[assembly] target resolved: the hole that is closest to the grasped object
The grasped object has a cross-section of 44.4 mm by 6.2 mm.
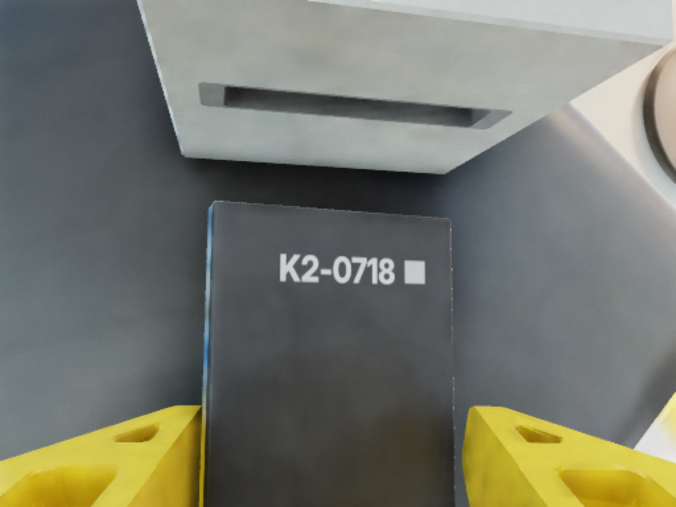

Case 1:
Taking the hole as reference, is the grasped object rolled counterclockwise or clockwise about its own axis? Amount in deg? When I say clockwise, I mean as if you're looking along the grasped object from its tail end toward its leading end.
clockwise, 9.1°

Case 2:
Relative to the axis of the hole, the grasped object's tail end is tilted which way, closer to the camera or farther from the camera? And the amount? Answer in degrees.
closer, 0.9°

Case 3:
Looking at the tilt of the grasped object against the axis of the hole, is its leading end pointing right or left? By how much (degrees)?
left, 0.5°

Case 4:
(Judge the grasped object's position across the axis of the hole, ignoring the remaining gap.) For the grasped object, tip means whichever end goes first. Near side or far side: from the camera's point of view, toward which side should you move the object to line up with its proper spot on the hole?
Near side

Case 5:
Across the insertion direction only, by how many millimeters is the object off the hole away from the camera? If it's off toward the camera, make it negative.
+1.5 mm

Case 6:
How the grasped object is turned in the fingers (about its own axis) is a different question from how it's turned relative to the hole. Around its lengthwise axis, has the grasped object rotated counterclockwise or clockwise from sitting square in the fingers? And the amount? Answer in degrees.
clockwise, 20.8°

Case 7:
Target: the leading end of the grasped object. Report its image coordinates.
(336, 212)

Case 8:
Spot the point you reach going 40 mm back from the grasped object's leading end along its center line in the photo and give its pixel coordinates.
(335, 442)

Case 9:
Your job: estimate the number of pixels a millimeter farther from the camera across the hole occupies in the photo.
2.0

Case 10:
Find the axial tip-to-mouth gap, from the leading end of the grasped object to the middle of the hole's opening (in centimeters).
1.87 cm

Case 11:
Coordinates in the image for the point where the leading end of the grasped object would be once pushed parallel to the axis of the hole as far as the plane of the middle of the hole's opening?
(337, 111)

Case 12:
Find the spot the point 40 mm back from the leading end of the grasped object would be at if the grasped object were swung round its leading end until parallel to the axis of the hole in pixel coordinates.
(333, 441)
